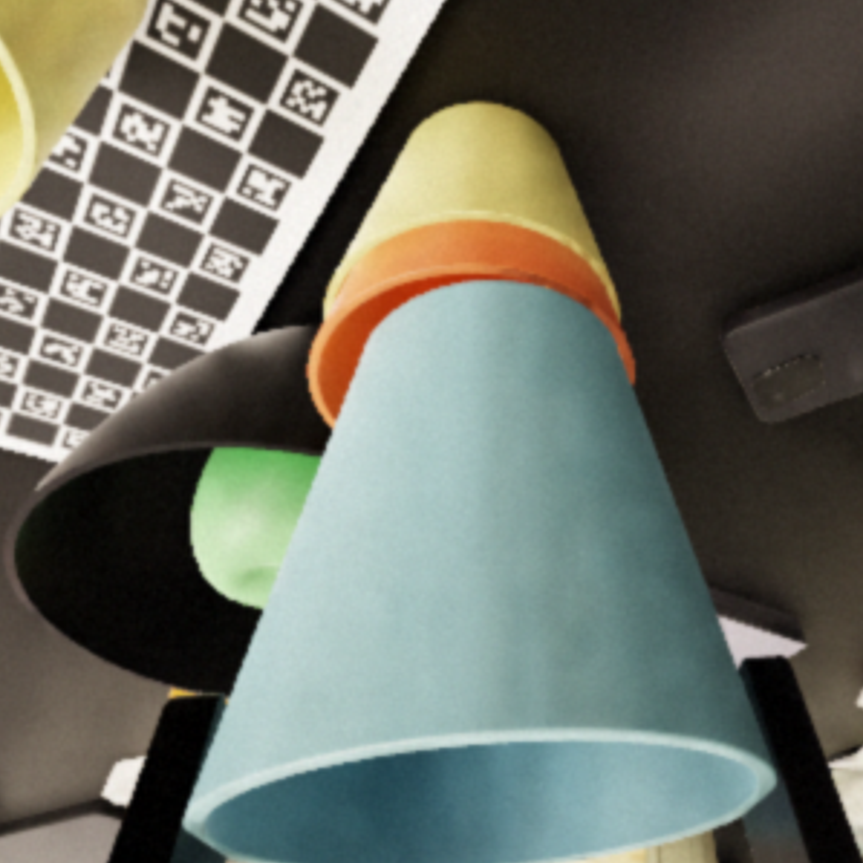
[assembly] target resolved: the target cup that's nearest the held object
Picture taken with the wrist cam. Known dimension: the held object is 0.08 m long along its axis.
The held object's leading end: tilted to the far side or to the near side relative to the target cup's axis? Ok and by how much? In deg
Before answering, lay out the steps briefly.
If it were straight, the held object would be seen about 48° from end-on
It's seen about 50° from end-on
Its rear end leans 50 - 48 = 2° to the far side, so its leading end points to the near side
So: Near side, 2 degrees
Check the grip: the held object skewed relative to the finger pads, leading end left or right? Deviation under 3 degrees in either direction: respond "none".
none
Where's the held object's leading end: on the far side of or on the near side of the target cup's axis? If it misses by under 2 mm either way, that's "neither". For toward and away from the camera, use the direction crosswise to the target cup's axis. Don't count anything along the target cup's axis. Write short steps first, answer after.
Leading end at (493, 369), target cup at (475, 389)
Gap along the axis ≈ 3.6 mm
Pushed straight in, it lands at (493, 357)
Its miss has a component of 32.2 px to the near side
Scale that way ≈ 2.84 px/mm
Offset = 32.2 / 2.84 = 11.3 mm
So: Near side
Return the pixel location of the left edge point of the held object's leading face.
(364, 368)
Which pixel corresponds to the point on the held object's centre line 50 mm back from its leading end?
(492, 594)
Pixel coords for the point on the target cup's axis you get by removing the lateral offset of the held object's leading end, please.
(474, 401)
